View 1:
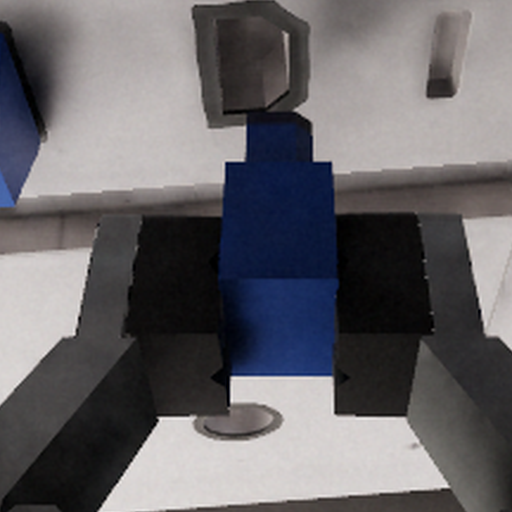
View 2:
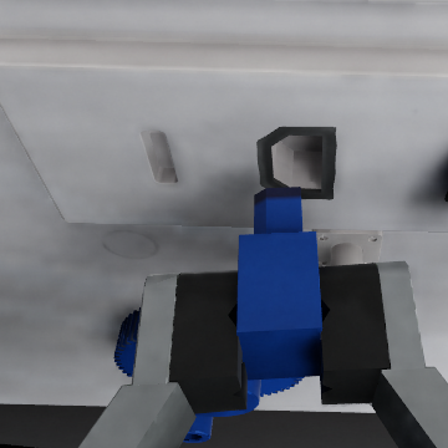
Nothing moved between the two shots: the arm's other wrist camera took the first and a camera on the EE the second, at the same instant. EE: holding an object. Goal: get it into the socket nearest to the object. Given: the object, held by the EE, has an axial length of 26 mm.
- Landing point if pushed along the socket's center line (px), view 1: (273, 82)
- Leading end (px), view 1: (280, 155)
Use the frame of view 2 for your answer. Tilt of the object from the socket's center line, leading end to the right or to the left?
Left
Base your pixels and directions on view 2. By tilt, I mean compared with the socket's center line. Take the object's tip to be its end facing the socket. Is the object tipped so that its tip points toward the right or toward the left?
Its tip points toward the left.
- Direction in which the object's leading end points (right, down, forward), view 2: [-0.07, -0.77, 0.64]
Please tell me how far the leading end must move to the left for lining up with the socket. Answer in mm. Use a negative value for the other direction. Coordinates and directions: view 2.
-2.8
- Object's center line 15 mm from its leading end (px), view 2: (280, 290)
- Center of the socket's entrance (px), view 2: (297, 164)
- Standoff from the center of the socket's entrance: 13.5 mm
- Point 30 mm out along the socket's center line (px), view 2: (288, 306)
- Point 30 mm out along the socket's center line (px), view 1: (269, 248)
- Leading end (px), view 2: (278, 213)
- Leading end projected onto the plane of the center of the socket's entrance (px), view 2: (283, 155)
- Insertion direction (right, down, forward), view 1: [-0.06, -0.74, 0.67]
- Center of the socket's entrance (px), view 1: (253, 68)
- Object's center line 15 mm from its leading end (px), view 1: (280, 249)
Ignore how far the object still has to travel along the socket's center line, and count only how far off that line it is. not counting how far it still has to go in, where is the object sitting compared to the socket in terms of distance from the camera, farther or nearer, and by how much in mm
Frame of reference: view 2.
nearer, 2.9 mm
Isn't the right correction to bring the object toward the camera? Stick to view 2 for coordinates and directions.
No
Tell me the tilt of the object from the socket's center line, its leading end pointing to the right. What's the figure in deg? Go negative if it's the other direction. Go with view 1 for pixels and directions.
5
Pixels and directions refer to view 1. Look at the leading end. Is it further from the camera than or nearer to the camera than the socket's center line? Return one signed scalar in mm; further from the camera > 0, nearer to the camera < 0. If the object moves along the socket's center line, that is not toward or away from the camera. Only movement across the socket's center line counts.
3.1
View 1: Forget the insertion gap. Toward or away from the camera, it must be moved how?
Toward the camera
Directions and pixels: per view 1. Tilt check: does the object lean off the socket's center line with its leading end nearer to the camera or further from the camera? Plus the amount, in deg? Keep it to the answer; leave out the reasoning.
1° further
